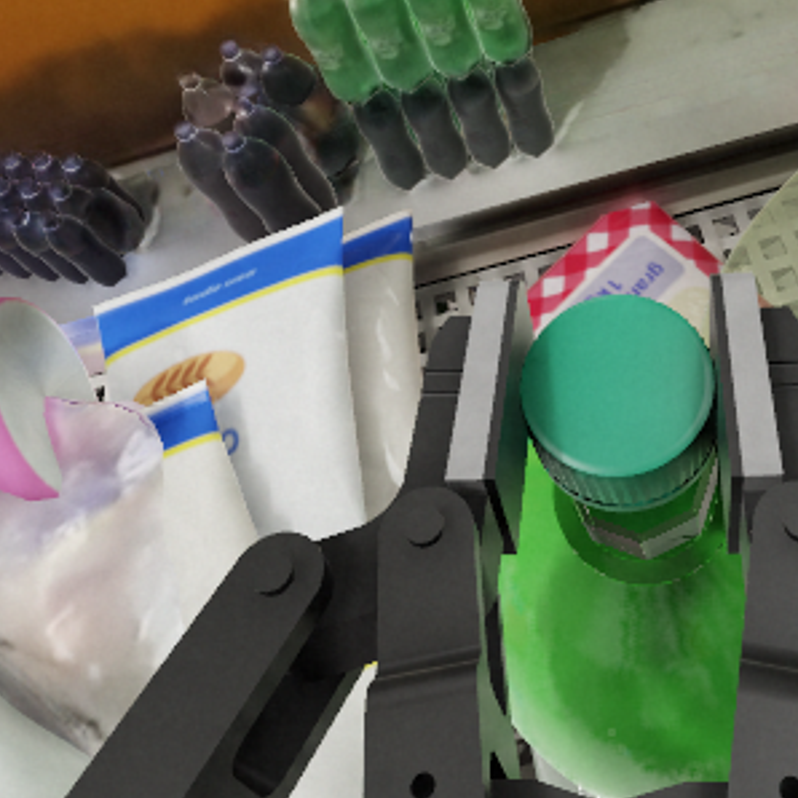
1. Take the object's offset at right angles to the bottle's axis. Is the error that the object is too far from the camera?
Yes
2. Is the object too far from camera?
Yes
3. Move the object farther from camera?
No
